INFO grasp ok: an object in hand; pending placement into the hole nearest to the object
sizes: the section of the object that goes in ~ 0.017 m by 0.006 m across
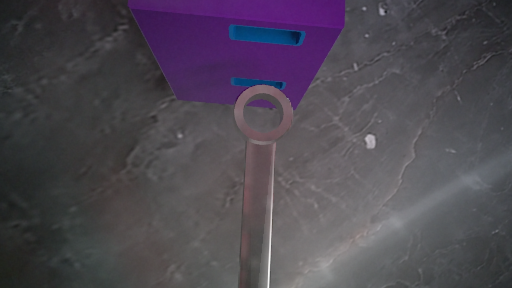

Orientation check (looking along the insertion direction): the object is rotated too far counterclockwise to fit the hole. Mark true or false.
False
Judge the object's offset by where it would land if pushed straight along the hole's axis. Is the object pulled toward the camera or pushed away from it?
pushed
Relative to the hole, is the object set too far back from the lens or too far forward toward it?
Too far back from the lens, 1.8 mm.
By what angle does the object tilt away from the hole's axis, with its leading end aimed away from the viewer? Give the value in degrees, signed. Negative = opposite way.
0
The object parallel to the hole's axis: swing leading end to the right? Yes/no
Yes
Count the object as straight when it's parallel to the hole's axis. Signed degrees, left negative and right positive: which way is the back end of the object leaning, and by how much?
+2°
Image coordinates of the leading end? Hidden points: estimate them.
(263, 86)
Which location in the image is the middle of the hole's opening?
(266, 35)
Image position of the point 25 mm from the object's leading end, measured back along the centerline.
(259, 174)
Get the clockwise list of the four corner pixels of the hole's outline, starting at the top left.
(232, 25), (302, 32), (297, 45), (233, 39)
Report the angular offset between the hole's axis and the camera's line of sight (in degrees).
64°
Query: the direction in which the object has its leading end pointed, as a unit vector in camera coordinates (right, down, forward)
[0.04, -0.98, 0.17]
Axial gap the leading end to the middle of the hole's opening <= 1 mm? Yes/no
No
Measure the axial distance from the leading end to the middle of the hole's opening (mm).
14.6 mm
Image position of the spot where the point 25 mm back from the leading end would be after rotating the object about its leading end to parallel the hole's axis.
(256, 173)
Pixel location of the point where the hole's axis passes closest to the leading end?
(262, 84)
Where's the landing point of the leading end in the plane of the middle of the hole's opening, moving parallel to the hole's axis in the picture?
(266, 38)
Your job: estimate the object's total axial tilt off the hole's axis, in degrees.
2°
